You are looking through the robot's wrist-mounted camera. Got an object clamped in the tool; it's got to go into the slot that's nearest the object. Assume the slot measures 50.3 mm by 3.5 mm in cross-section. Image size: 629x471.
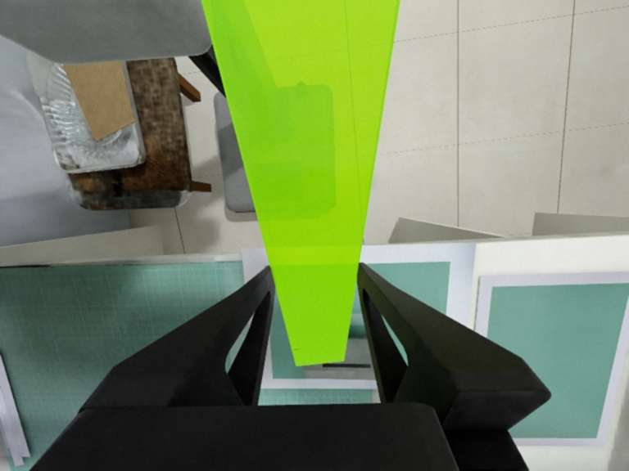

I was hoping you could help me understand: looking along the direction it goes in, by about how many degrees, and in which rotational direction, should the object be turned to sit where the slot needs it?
6° clockwise
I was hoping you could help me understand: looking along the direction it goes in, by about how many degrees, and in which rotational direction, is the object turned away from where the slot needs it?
6° counterclockwise
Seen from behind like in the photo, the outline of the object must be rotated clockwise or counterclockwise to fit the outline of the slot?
clockwise
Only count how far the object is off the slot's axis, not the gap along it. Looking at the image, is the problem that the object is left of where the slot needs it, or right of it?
It's left of it.
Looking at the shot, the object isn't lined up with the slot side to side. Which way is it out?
Left
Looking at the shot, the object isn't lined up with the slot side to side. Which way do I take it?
Right
